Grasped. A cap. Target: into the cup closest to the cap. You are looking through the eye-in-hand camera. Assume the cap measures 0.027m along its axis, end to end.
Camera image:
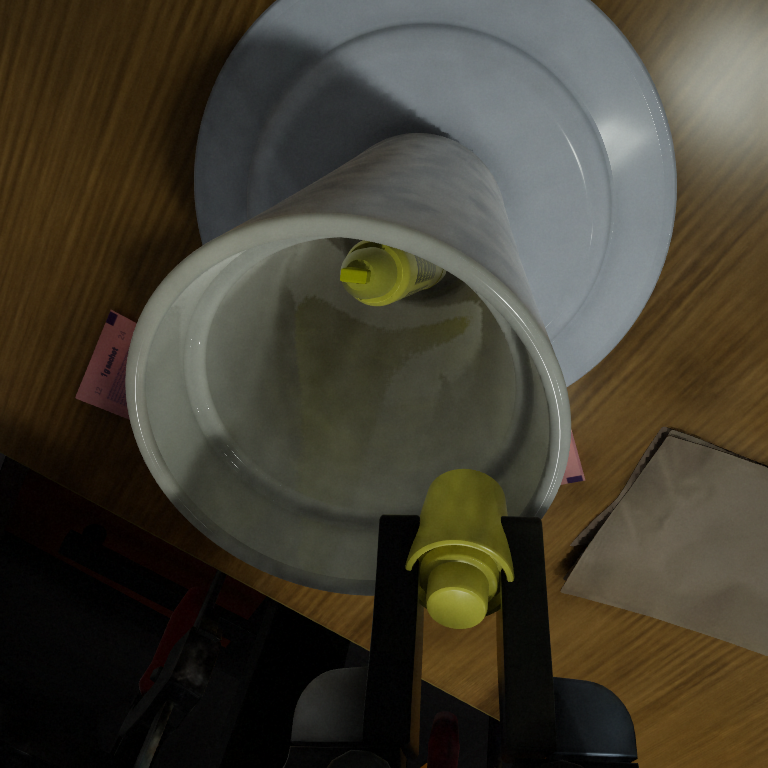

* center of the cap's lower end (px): [465, 500]
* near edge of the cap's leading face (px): [474, 469]
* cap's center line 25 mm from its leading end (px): [457, 598]
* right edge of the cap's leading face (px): [505, 509]
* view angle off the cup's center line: 36.9 degrees
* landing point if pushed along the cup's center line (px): [467, 480]
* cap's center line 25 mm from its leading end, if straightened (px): [457, 599]

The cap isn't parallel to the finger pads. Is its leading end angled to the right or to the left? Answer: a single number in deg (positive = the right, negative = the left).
3.6

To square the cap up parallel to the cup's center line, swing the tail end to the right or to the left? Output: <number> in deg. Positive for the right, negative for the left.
0.4

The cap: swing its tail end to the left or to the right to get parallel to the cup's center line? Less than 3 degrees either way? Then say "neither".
neither

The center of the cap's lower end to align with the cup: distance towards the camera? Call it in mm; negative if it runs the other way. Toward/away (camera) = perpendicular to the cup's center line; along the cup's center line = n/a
4

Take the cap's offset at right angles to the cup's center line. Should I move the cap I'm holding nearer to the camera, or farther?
I should move it nearer.
